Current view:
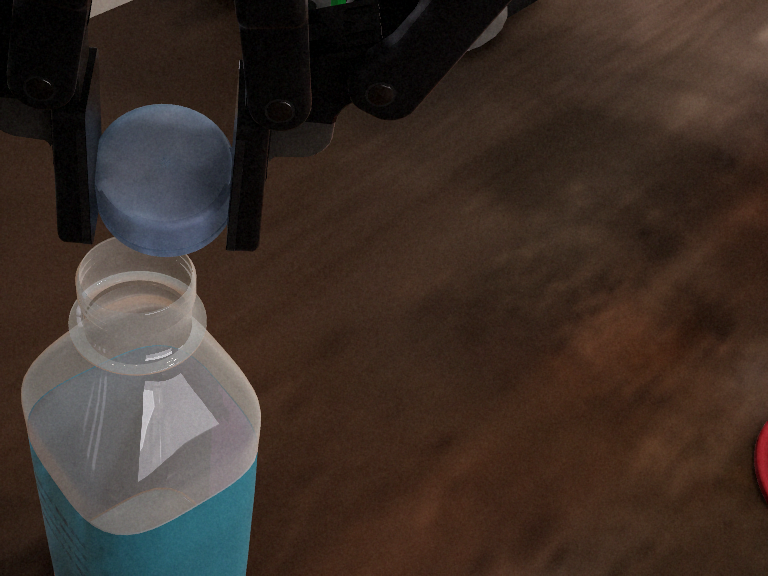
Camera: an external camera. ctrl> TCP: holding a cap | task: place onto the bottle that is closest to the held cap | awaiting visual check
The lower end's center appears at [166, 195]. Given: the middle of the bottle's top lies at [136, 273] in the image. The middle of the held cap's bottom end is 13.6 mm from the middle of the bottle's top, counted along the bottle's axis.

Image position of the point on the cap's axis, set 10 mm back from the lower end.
[165, 175]
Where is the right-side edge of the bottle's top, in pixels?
[196, 272]
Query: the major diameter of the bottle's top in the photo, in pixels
121
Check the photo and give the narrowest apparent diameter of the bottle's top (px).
85
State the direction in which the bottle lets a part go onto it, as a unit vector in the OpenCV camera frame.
[-0.14, 0.68, 0.72]
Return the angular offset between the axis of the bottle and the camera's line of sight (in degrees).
44
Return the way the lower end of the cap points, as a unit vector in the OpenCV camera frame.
[-0.17, 0.35, 0.92]
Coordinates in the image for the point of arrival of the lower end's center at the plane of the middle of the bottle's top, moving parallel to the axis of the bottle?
[166, 237]
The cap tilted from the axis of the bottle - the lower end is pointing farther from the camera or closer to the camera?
farther
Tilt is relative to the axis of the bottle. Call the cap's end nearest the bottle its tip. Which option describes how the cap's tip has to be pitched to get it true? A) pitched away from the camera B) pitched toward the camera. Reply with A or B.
B
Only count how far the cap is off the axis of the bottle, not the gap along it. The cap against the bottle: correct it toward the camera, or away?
toward the camera
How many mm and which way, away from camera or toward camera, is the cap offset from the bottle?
11.5 mm away from the camera.
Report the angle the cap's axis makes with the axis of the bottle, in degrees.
22
